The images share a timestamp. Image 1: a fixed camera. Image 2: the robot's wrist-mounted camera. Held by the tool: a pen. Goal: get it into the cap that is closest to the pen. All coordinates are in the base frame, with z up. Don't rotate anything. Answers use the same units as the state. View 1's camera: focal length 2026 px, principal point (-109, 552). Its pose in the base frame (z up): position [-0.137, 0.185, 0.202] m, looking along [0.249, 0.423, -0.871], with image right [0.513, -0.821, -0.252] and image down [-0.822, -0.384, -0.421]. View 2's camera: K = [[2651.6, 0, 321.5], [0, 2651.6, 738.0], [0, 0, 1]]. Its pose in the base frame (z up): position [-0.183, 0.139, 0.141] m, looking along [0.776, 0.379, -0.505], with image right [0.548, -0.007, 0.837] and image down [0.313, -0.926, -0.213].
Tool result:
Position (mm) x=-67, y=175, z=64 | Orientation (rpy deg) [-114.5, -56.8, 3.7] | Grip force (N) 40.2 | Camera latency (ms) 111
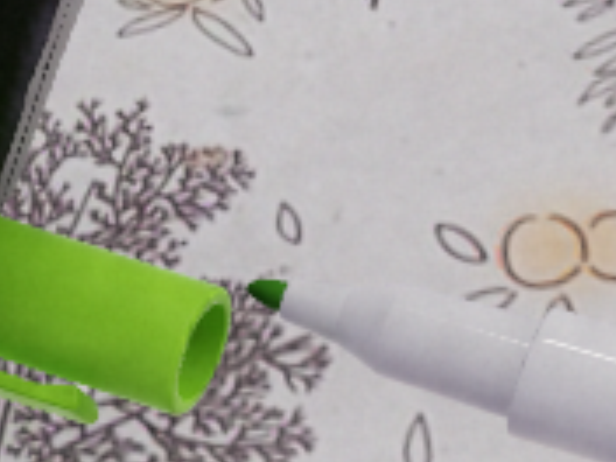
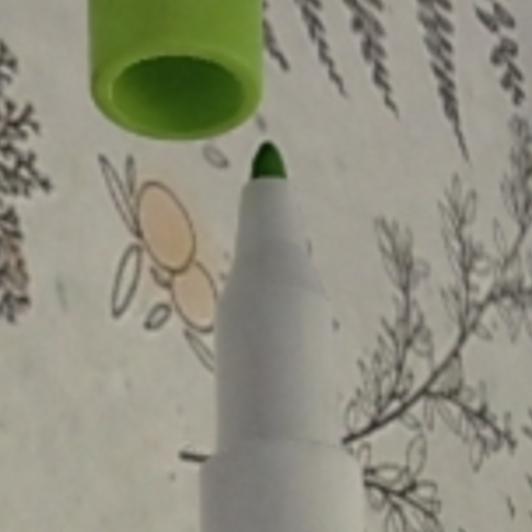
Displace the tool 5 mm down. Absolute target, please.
x=-67, y=175, z=59
